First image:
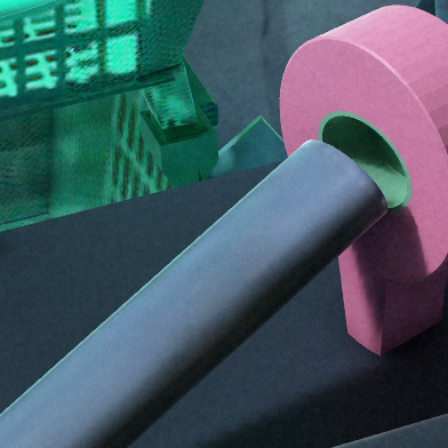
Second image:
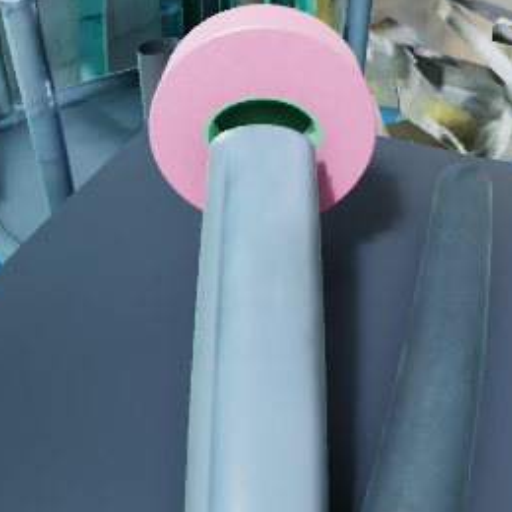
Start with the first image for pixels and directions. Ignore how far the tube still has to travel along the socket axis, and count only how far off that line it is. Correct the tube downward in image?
No
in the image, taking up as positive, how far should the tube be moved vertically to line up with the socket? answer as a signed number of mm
+1 mm
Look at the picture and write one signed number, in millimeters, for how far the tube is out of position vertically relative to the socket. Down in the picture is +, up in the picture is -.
+1 mm
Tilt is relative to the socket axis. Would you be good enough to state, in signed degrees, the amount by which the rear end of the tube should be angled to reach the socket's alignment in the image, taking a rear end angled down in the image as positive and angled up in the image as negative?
-14°
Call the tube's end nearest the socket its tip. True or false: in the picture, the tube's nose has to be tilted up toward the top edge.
False
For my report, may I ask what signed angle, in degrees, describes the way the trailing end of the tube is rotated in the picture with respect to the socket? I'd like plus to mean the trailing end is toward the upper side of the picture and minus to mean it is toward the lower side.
-14°
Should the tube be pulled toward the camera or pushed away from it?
pulled
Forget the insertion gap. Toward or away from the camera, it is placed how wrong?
Too far away from the camera
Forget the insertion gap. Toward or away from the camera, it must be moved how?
Toward the camera
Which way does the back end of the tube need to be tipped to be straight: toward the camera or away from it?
The back end needs to be tipped toward the camera.
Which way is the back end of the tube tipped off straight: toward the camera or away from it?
The back end is tipped away from the camera.
